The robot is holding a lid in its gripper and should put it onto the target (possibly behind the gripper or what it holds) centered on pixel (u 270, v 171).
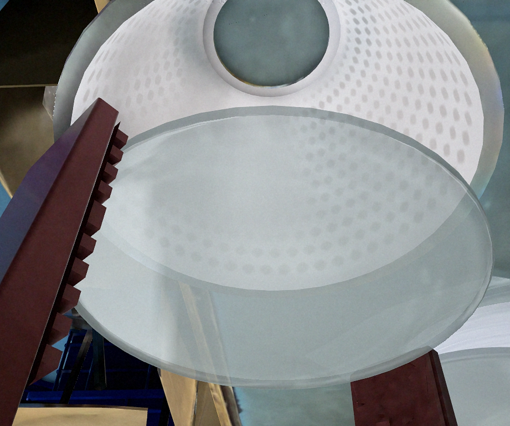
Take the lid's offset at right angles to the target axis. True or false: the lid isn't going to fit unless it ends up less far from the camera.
True
